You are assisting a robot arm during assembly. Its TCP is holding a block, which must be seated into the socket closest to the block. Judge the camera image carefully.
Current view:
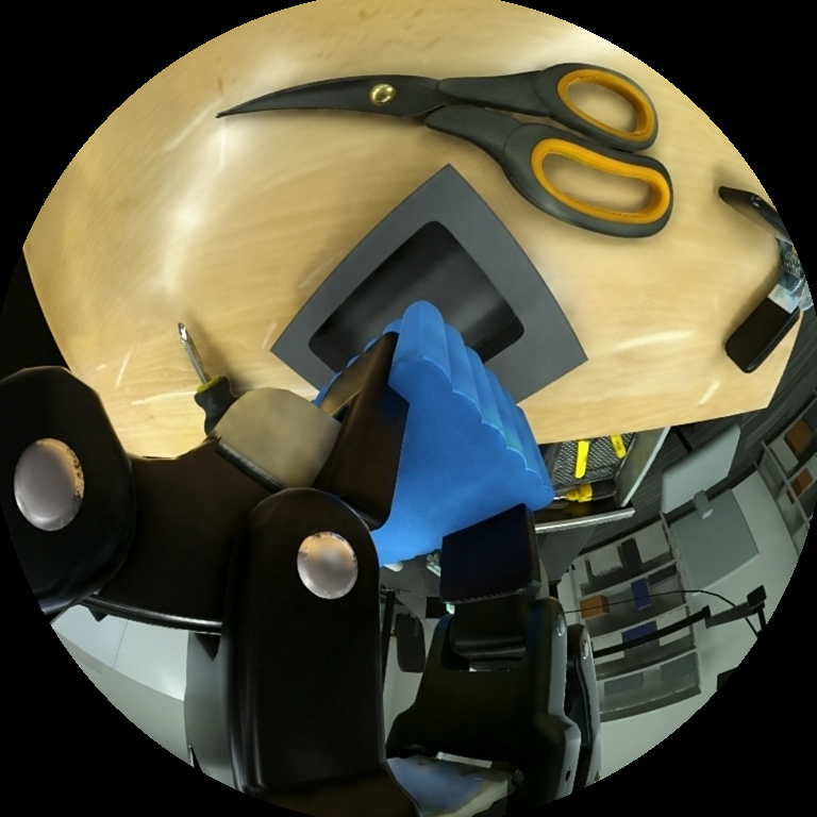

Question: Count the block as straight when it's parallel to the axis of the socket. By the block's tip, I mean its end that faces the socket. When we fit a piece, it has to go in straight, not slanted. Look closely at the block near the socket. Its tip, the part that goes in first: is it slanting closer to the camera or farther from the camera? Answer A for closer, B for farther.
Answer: B
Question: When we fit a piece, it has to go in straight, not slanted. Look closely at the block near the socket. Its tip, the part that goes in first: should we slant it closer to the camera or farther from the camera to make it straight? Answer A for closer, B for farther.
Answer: A
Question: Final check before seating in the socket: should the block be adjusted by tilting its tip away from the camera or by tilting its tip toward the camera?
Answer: It should be adjusted by tilting its tip 2° toward the camera.
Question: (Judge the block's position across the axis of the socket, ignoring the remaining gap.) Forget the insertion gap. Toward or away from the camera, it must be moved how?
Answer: Toward the camera
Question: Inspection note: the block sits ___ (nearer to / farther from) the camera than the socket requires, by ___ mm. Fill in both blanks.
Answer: Farther from, 14 mm
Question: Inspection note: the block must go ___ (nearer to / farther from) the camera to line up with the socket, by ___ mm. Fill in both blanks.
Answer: Nearer to, 14 mm
